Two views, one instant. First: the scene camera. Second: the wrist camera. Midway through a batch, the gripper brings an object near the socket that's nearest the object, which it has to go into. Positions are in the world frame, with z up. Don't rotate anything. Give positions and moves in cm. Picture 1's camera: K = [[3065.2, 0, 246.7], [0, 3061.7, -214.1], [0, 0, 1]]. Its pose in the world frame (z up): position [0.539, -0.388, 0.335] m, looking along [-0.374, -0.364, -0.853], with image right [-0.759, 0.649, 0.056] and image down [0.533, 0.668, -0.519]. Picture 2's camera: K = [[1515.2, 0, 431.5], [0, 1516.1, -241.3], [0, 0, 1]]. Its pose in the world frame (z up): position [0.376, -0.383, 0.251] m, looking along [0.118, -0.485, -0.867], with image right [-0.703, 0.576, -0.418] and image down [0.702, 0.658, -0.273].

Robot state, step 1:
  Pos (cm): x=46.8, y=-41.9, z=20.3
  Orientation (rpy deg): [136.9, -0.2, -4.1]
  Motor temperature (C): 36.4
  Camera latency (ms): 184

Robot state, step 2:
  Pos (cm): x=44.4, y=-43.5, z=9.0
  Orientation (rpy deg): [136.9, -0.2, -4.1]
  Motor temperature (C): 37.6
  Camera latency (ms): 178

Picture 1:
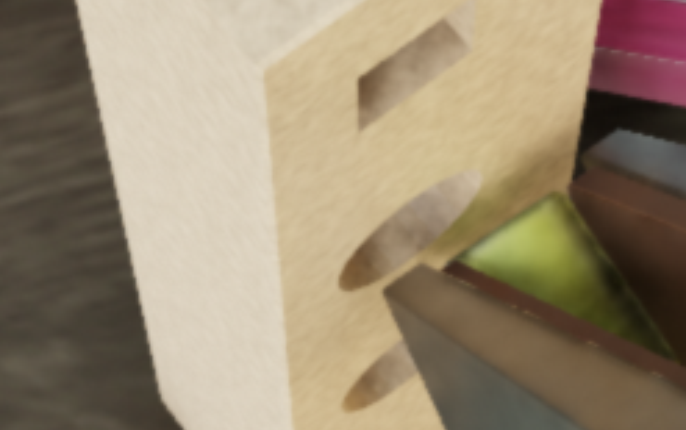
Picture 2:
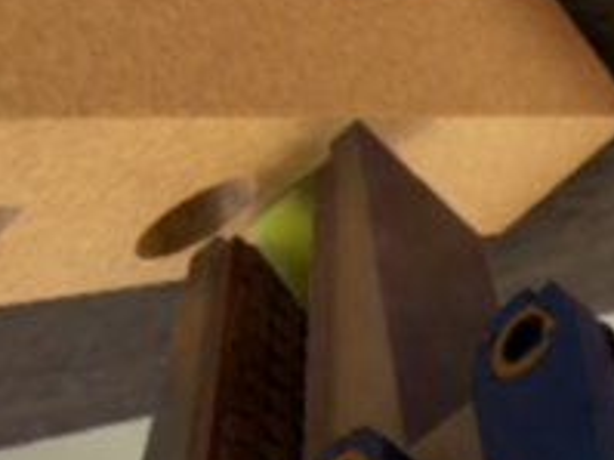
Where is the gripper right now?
x=44.4, y=-43.5, z=9.0
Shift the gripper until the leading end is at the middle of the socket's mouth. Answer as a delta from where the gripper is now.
x=0.9, y=-0.3, z=0.6
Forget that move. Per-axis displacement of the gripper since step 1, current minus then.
x=-2.4, y=-1.6, z=-11.3
